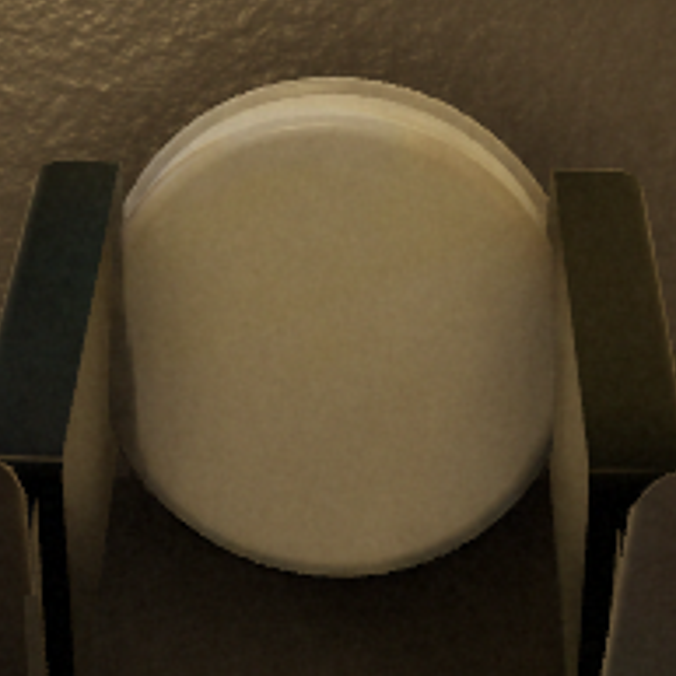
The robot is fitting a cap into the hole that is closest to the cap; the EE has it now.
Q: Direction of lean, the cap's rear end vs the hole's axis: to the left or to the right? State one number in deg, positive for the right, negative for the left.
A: 0
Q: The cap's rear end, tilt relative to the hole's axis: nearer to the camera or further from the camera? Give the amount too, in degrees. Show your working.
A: Bottom at [339, 303]
20 mm back along its center line: [334, 347]
If it were straight, that would be at [347, 227]
The difference has a component of 113.5 px nearer to the camera
At about 13.42 px/mm, that's 113.5 / 13.42 = 8.5 mm
Its rear end leans asin(8.5 / 20) = 25° that way, so its bottom points further from the camera
Answer: 25° nearer
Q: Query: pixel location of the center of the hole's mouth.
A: [335, 336]
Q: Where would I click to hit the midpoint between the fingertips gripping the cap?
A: [336, 270]
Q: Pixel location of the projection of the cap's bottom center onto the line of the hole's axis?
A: [338, 308]
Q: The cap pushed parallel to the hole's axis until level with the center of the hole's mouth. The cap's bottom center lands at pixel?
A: [336, 331]
